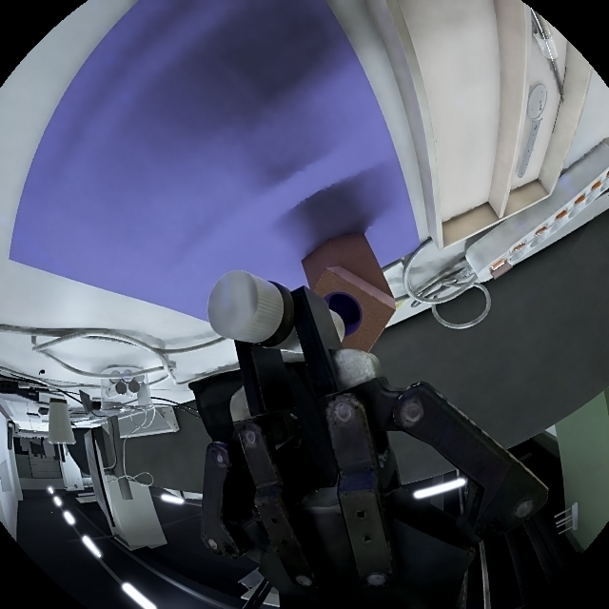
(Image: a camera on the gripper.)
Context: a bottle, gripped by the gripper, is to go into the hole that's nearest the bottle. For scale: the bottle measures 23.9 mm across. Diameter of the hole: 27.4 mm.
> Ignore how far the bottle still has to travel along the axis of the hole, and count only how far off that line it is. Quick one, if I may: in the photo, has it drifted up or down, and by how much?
Down, 3.5 mm
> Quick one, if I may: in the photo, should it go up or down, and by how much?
Up, 3.5 mm
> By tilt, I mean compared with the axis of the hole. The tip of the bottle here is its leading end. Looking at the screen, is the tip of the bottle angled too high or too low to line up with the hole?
Too low
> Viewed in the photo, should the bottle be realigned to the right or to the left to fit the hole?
Right
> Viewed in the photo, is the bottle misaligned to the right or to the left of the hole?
Left
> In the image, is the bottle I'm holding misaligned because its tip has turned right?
Yes
